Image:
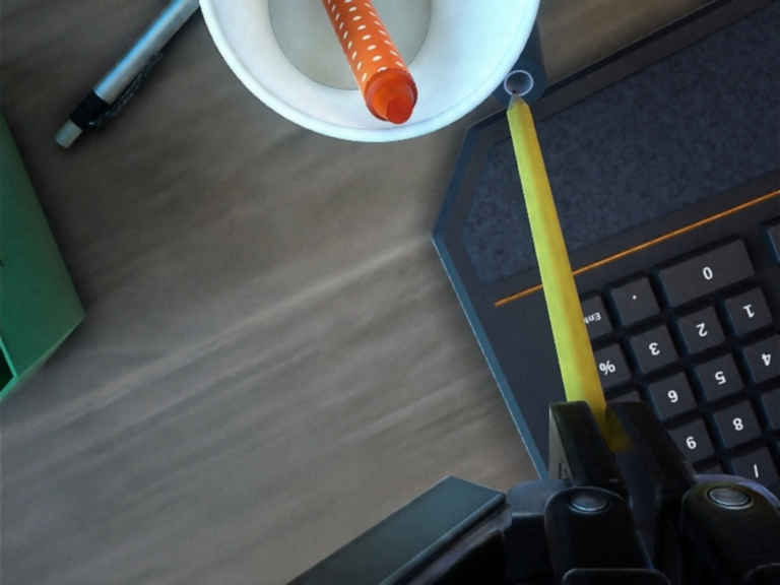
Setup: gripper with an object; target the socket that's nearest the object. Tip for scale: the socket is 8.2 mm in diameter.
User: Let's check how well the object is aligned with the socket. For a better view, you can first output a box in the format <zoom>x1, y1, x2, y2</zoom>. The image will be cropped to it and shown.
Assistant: <zoom>450, 30, 560, 140</zoom>
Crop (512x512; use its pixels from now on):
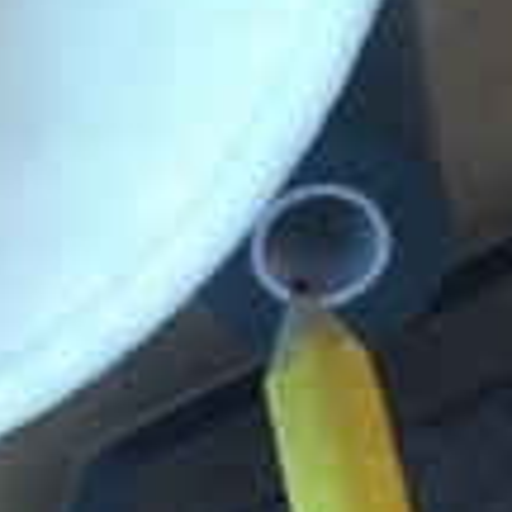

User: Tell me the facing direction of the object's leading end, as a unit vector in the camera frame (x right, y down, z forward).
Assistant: [0.01, -0.61, 0.80]

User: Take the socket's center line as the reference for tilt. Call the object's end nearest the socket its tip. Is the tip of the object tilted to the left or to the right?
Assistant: The tip is tilted to the left.

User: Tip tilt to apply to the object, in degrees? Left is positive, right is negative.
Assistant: -3°

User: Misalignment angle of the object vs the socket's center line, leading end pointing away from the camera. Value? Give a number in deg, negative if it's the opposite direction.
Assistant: 6

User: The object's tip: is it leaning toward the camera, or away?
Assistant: away

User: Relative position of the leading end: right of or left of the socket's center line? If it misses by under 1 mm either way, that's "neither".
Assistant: left

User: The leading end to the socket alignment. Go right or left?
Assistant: right

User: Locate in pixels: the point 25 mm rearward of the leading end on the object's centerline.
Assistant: (336, 447)

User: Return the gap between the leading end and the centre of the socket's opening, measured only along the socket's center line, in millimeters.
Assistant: 6.5 mm

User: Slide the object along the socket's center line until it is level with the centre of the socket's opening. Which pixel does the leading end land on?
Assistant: (291, 231)

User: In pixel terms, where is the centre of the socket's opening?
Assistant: (320, 246)

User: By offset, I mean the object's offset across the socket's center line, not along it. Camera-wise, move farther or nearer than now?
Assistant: Farther

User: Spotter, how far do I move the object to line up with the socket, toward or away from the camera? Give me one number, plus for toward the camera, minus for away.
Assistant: -1.6 mm

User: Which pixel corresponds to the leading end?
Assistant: (297, 281)
